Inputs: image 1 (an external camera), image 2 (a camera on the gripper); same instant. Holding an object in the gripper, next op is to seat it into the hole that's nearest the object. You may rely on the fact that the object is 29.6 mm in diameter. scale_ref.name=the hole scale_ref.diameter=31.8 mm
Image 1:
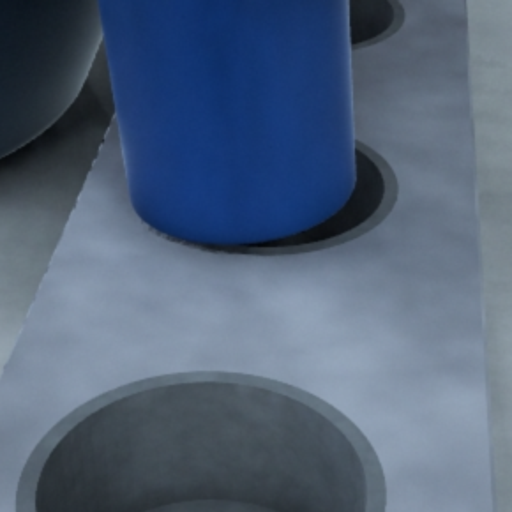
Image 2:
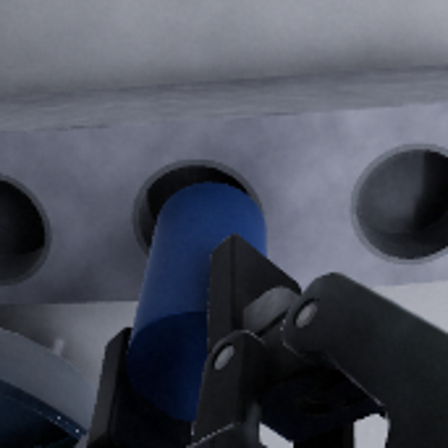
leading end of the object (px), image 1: (243,185)
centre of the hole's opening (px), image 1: (265,182)
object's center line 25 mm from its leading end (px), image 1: (224,4)
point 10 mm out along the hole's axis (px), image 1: (266,114)
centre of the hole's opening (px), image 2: (197,221)
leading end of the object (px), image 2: (211,231)
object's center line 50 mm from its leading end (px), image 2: (200,341)
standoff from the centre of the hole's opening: 1 mm
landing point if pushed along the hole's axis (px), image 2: (211,229)
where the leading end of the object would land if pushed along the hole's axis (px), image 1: (243,194)

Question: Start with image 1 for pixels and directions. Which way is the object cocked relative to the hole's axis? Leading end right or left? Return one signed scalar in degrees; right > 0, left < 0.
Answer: 5

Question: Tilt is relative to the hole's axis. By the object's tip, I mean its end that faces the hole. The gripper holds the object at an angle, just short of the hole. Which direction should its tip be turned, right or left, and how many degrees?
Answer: Left, 5 degrees

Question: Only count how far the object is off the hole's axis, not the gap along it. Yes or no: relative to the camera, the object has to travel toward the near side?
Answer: No

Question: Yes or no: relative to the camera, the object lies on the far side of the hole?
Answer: No

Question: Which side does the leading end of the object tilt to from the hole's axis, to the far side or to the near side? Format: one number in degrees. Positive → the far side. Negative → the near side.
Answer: -1

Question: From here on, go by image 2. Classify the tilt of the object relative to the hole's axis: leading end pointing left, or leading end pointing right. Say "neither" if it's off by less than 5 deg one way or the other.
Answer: neither

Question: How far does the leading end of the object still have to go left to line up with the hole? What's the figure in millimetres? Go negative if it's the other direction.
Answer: 4

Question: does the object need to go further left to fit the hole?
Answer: yes
